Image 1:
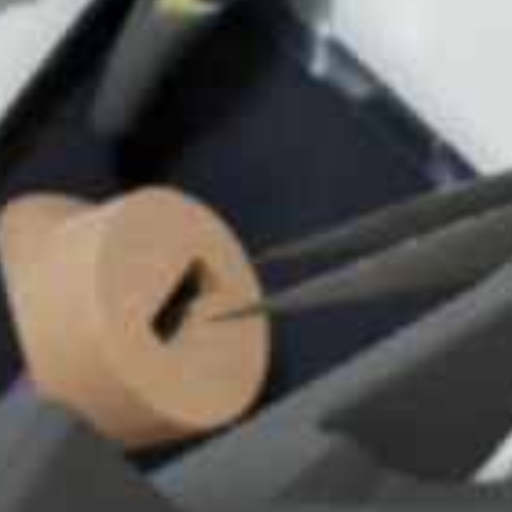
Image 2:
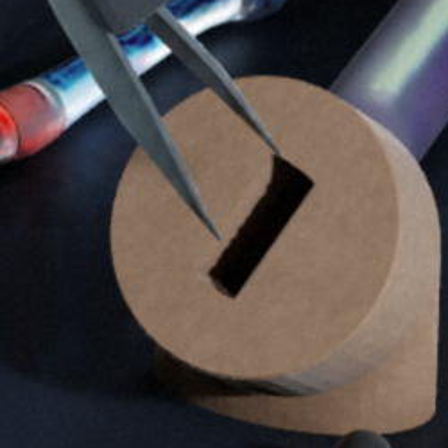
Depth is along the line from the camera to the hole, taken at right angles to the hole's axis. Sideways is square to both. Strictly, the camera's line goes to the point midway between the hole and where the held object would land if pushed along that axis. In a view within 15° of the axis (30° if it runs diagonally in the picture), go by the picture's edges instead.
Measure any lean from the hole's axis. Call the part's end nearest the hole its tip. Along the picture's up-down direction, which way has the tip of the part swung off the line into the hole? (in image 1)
Upward
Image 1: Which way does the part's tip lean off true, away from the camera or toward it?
Away
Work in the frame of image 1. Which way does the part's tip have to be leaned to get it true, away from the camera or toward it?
Toward
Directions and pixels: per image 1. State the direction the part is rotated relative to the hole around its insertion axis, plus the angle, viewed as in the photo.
counterclockwise, 3°
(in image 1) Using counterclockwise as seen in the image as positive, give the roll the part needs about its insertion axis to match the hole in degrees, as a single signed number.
-3
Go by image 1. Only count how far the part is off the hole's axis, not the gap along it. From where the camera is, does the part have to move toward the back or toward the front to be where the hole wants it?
back
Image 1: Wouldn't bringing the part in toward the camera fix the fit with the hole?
No
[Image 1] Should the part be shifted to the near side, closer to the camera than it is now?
No
